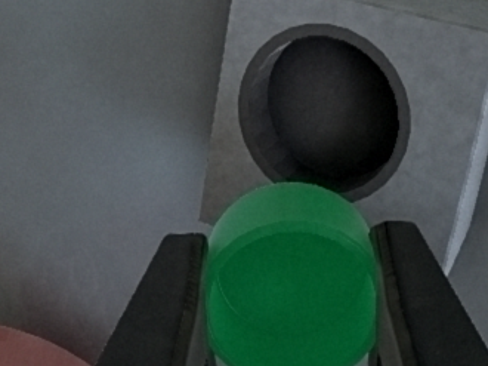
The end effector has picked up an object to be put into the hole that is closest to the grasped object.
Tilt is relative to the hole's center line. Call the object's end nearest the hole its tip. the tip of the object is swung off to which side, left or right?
left
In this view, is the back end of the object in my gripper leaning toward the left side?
No
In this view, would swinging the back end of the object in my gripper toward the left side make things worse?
No
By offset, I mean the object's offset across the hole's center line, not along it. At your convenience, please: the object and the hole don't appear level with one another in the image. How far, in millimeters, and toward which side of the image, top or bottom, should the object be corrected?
Toward the top, 11.5 mm
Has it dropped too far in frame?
Yes
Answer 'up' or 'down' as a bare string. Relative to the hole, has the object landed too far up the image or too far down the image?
down
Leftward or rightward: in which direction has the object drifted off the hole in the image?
Rightward
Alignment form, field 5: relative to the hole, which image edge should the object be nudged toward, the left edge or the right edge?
Left edge
